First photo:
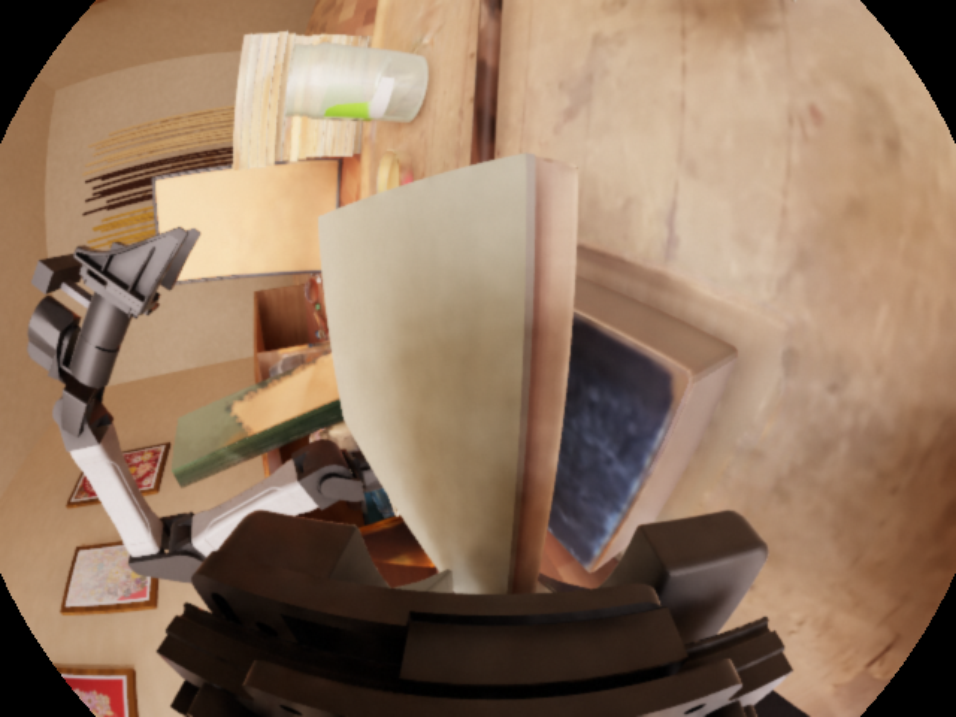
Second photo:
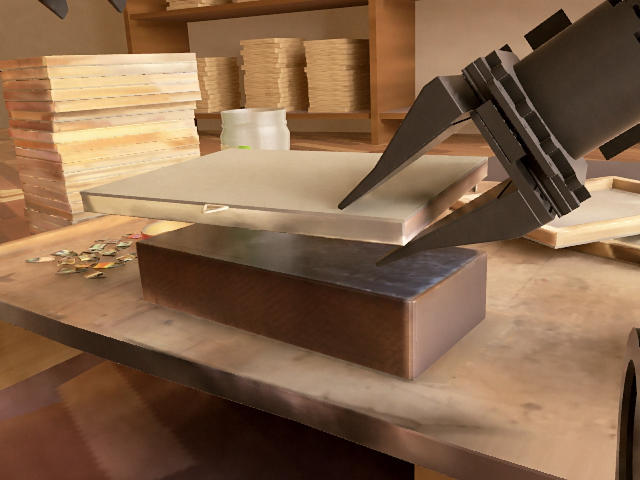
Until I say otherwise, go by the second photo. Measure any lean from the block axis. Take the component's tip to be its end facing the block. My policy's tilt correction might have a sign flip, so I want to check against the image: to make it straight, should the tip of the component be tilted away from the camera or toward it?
The tip should be tilted toward the camera.

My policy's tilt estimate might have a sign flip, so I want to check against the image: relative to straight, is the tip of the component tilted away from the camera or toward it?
The tip is tilted away from the camera.

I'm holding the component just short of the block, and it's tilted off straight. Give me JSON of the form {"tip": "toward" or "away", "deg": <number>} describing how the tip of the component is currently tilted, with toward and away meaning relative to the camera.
{"tip": "away", "deg": 2}
